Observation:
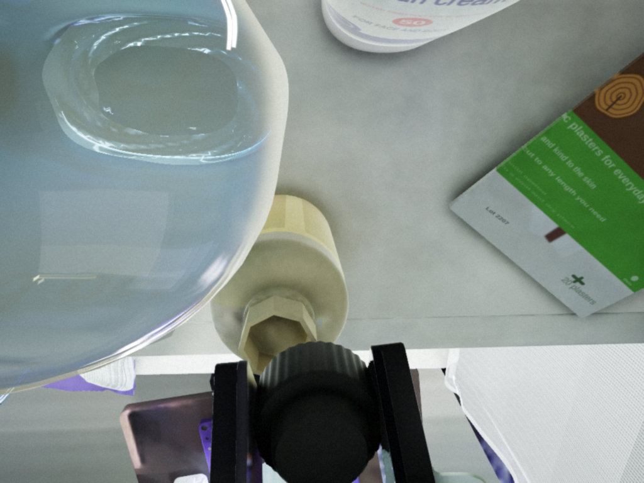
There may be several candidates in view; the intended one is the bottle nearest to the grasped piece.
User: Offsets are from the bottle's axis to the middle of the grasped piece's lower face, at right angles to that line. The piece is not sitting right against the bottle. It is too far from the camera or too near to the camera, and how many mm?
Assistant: Too near to the camera, by 2 mm.
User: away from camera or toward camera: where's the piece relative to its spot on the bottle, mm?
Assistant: toward camera, 2 mm
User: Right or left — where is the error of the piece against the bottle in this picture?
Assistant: Right
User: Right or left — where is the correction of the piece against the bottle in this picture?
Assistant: Left
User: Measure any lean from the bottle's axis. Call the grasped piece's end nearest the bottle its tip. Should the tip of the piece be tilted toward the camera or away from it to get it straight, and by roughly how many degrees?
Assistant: Toward the camera, 2°
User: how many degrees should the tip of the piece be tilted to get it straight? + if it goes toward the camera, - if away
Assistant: +2°
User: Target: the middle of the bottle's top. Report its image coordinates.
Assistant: [277, 346]
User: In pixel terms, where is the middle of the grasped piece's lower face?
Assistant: [315, 394]
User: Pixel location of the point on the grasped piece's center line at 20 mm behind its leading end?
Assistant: [321, 453]
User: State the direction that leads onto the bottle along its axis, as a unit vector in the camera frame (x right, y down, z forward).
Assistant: [-0.06, -0.29, 0.95]
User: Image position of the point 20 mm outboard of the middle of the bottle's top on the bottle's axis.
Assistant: [275, 387]
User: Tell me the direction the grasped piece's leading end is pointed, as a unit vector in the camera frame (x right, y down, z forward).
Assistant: [-0.06, -0.26, 0.96]
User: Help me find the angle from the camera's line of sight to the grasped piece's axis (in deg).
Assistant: 33°
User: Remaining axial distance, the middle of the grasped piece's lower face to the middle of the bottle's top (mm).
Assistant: 27 mm
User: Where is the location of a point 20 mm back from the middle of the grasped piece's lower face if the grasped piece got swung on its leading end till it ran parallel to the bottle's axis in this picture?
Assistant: [320, 455]
